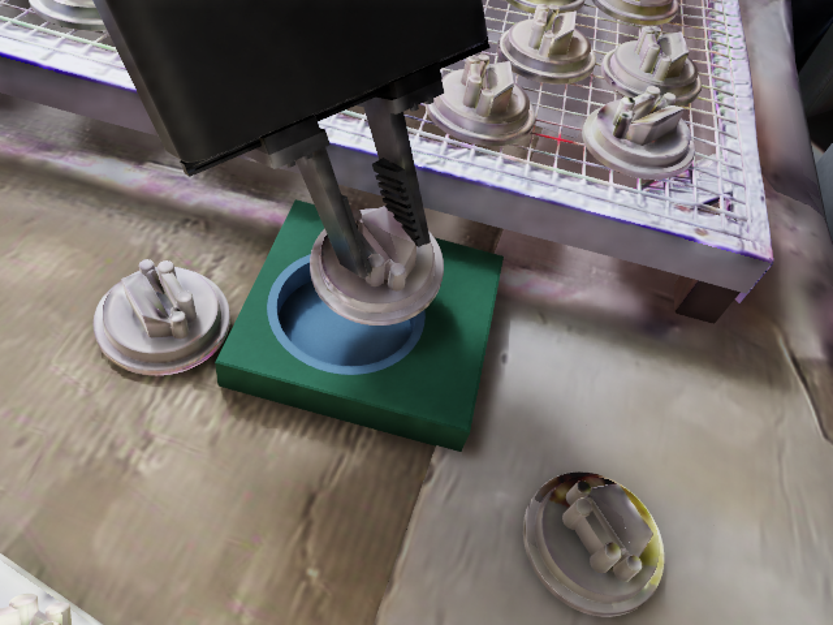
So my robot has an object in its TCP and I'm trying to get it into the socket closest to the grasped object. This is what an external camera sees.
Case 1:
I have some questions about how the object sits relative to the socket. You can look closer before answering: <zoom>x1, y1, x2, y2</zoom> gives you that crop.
<zoom>180, 110, 540, 470</zoom>
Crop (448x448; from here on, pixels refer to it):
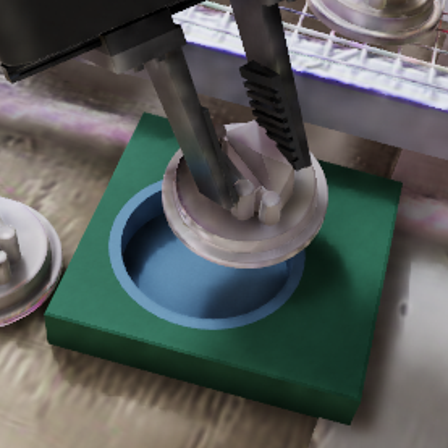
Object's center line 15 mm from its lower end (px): [246, 176]
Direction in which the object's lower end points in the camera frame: [-0.09, 0.48, 0.87]
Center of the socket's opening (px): [208, 246]
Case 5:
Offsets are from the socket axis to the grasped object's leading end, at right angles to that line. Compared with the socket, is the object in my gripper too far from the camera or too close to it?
It's too far from the camera.
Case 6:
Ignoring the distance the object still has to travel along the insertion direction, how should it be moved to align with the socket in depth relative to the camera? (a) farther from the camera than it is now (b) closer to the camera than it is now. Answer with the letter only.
b
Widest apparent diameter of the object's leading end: 165 px
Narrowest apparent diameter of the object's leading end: 139 px
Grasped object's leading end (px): [245, 196]
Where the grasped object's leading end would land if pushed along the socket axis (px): [239, 231]
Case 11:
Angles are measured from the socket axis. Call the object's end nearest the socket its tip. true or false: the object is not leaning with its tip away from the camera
false
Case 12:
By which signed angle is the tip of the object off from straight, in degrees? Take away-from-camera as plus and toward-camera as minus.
+9°
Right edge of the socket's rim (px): [293, 259]
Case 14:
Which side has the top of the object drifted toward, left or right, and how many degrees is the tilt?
Left, 3°
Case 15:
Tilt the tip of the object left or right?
Left
